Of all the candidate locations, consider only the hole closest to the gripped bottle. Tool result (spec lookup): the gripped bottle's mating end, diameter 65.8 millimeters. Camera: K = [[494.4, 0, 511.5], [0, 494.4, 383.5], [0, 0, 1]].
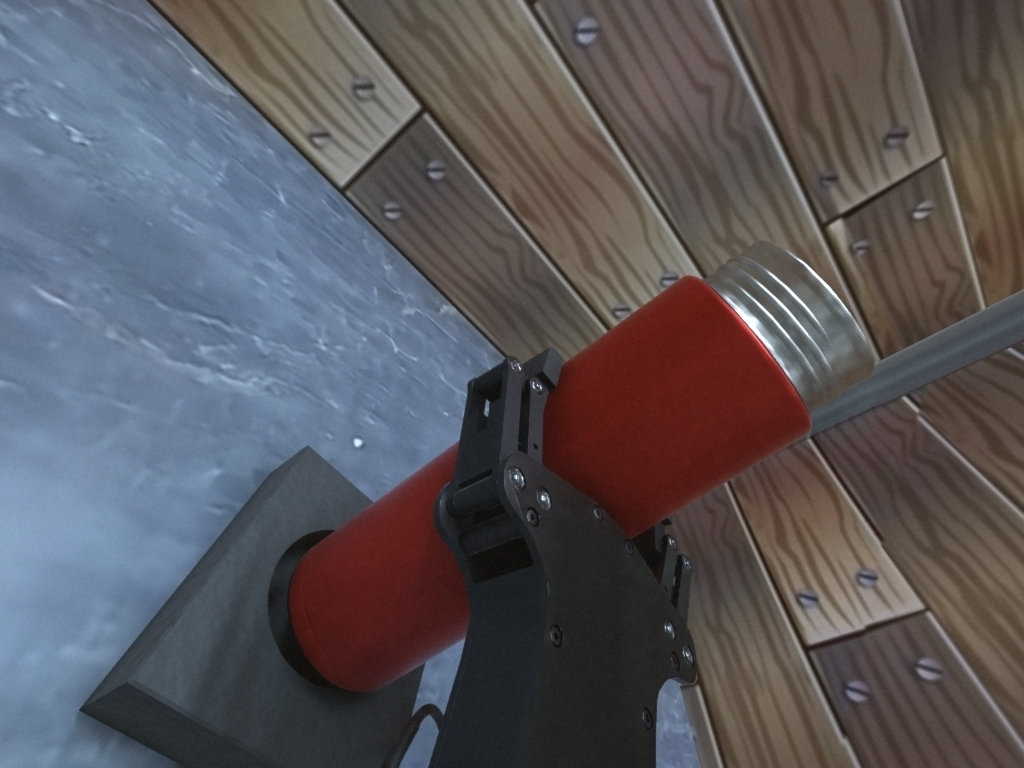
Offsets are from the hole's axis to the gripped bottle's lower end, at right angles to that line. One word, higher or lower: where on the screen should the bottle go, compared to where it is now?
higher
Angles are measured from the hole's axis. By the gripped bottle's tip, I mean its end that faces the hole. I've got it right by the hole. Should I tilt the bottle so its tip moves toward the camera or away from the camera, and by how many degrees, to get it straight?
Tip away from the camera, 7°
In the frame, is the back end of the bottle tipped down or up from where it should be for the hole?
up
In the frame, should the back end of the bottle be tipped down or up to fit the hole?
down
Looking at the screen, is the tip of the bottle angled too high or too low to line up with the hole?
Too low
